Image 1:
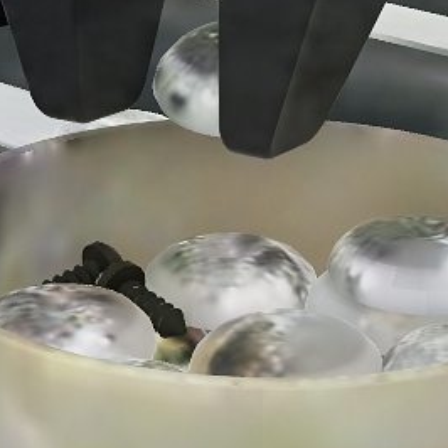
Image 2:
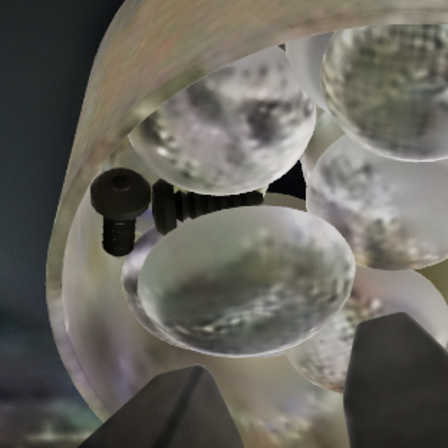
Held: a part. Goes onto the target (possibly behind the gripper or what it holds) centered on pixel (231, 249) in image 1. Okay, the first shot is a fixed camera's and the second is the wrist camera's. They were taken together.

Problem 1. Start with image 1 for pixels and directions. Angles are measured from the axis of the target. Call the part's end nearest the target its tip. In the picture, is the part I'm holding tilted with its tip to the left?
No
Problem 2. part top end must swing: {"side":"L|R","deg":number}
{"side":"R","deg":4.7}
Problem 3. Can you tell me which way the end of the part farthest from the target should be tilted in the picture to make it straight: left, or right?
Right
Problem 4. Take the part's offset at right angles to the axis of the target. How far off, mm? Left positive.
-1 mm
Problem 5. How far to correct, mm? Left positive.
1 mm
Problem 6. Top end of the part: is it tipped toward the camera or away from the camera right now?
toward
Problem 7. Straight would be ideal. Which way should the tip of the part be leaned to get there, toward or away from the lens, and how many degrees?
Toward the lens, 14.1°
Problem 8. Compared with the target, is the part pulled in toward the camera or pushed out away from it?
Pulled in
